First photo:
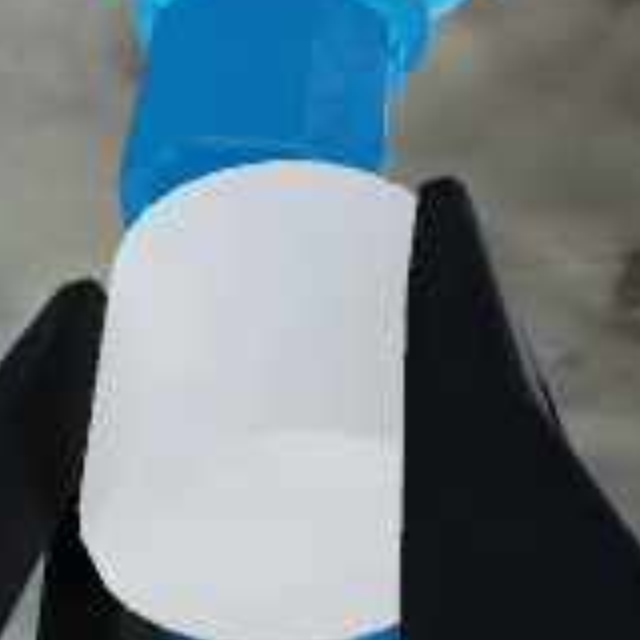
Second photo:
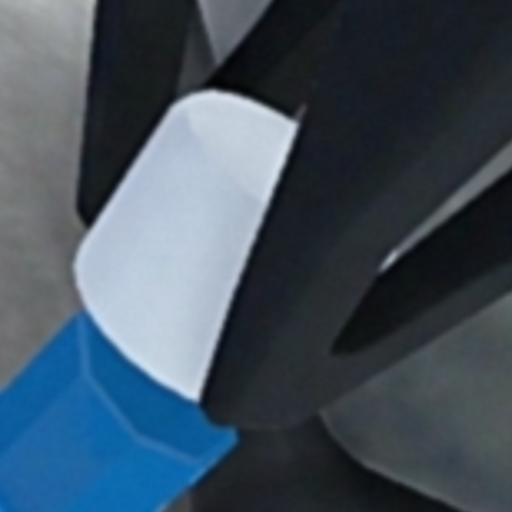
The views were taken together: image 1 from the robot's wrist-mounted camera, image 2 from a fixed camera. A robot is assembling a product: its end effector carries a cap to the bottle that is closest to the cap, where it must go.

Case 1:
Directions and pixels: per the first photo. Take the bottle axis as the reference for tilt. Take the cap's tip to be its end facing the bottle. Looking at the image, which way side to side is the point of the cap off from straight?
Left
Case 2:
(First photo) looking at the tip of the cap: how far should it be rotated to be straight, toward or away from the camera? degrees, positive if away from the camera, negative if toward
-7°
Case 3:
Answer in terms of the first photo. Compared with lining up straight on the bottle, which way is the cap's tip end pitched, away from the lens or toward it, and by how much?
Away from the lens, 7°
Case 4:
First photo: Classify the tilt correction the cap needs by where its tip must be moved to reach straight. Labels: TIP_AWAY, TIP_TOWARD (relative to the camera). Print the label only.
TIP_TOWARD
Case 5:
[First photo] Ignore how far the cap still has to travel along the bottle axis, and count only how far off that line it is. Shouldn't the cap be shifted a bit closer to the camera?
No
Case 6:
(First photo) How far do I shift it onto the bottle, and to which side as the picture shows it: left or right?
4.2 mm to the left
